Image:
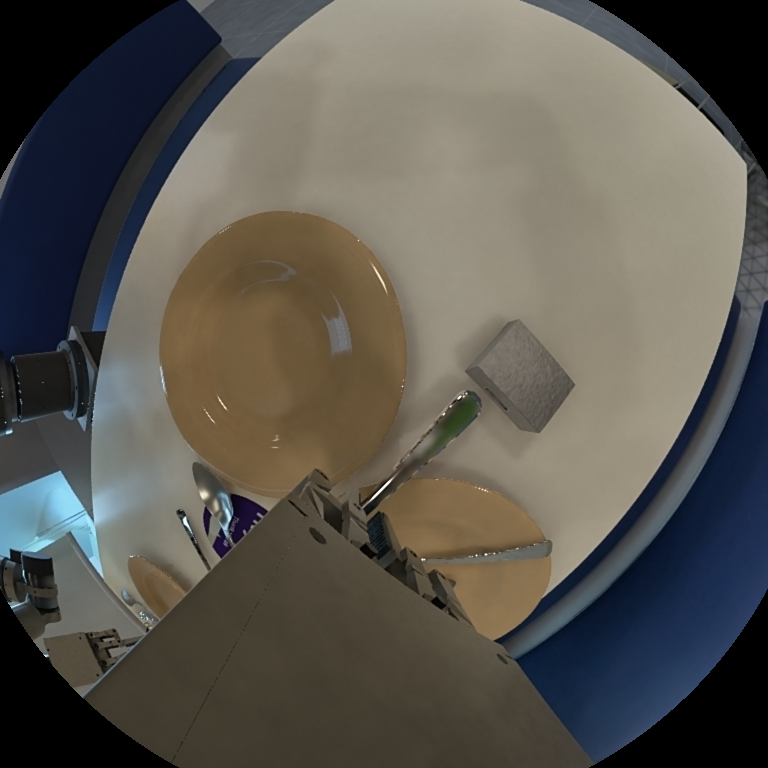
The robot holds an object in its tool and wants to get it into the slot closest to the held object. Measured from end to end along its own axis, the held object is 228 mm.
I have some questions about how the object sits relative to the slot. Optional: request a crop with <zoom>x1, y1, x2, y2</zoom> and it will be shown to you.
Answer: <zoom>400, 330, 560, 490</zoom>
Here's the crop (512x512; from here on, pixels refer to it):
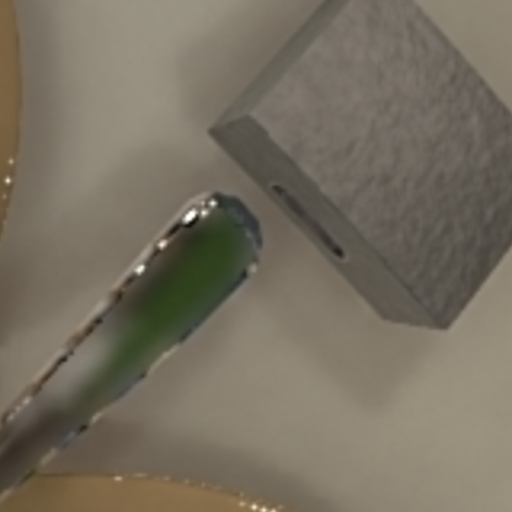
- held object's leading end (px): [246, 209]
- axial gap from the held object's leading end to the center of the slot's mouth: 8.1 mm
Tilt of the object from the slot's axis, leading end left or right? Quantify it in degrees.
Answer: 0.6 degrees right
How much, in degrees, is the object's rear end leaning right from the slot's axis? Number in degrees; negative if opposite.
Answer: -0.6
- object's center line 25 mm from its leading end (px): [158, 303]
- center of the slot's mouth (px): [309, 222]
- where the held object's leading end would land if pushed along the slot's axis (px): [273, 179]
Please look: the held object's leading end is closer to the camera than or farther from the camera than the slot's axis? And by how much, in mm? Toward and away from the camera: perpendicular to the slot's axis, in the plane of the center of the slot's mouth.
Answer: Hard to tell from this view: somewhere between 9.0 mm closer and 1.0 mm farther. A closer look or another angle would help.
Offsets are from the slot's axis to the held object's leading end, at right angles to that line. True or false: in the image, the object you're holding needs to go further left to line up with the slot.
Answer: False
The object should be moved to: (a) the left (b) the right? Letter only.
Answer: b
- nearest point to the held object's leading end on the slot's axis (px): [284, 251]
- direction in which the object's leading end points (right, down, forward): [0.71, -0.70, 0.07]
